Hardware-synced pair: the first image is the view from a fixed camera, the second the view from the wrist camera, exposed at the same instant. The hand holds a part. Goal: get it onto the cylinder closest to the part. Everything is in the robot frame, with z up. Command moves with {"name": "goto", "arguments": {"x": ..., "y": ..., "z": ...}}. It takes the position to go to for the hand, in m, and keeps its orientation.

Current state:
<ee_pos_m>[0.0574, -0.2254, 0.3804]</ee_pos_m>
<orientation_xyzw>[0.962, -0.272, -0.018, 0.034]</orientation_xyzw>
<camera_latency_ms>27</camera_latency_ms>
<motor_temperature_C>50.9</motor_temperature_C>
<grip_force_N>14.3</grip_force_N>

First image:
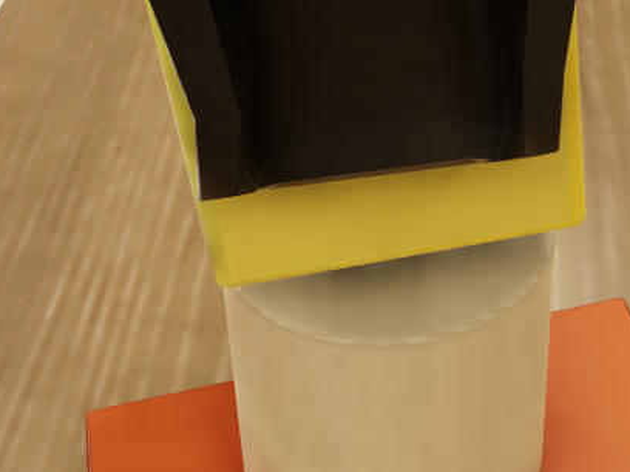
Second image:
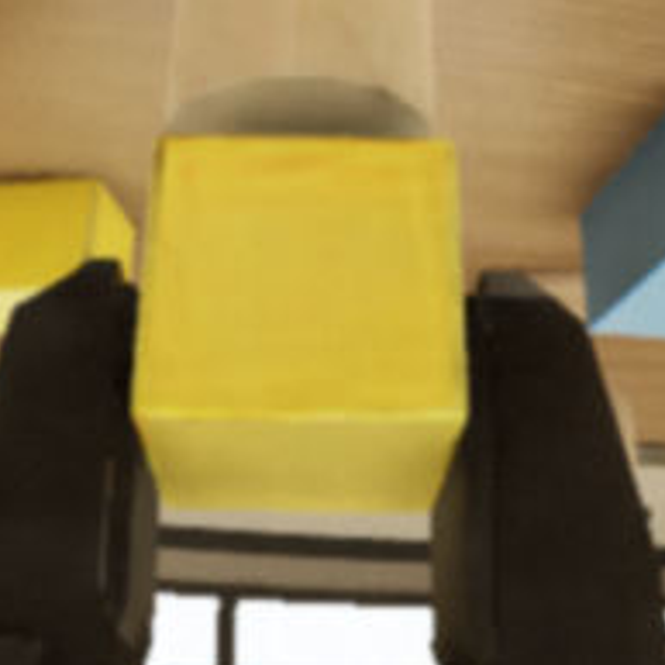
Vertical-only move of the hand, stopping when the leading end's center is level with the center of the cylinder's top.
{"name": "goto", "arguments": {"x": 0.0574, "y": -0.2254, "z": 0.3729}}
